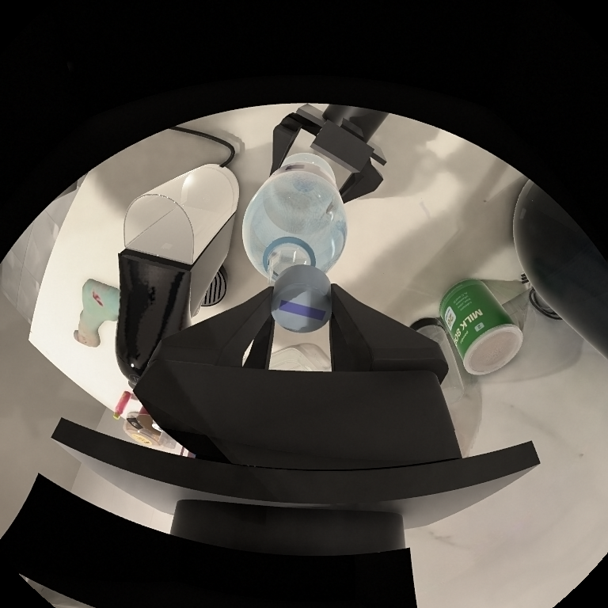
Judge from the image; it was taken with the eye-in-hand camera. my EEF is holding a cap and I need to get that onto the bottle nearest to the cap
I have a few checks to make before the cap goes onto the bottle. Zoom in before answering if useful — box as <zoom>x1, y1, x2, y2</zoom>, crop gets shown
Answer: <zoom>220, 200, 370, 350</zoom>
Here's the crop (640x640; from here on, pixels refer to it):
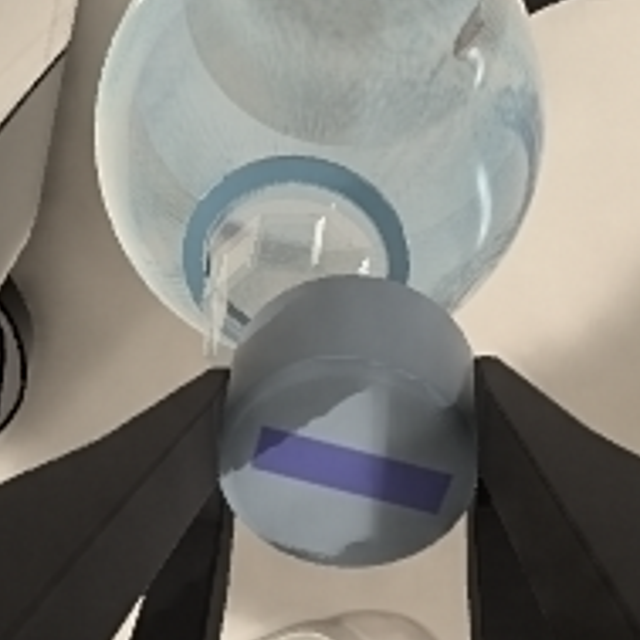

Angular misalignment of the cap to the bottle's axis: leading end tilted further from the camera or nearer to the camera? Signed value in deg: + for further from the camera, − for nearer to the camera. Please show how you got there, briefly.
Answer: Leading end at [353, 384]
10 mm back along its center line: [349, 433]
If it were straight, that would be at [349, 435]
The difference has a component of 1.9 px nearer to the camera
At about 7.38 px/mm, that's 1.9 / 7.38 = 0.3 mm
Its back end leans asin(0.3 / 10) = 2° that way, so its leading end points further from the camera
So: 2

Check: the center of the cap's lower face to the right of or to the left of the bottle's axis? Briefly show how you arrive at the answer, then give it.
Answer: Leading end at [353, 384], bottle at [282, 332]
Gap along the axis ≈ 17.1 mm
Pushed straight on, it lands at [359, 309]
Its miss has a component of 73.0 px to the right
Scale that way ≈ 7.75 px/mm
Offset = 73.0 / 7.75 = 9.4 mm
So: Right

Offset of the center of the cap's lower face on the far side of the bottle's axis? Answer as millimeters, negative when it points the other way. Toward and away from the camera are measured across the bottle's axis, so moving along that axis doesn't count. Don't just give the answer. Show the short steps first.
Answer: Leading end at [353, 384], bottle at [282, 332]
Gap along the axis ≈ 17.1 mm
Pushed straight on, it lands at [359, 309]
Its miss has a component of 33.4 px nearer to the camera
Scale that way ≈ 6.61 px/mm
Offset = 33.4 / 6.61 = 5.1 mm
So: -5.1
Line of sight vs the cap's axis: 33°
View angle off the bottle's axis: 32°
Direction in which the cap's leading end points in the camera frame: [0.04, -0.58, 0.81]
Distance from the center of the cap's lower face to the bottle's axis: 10.7 mm
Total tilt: 1°
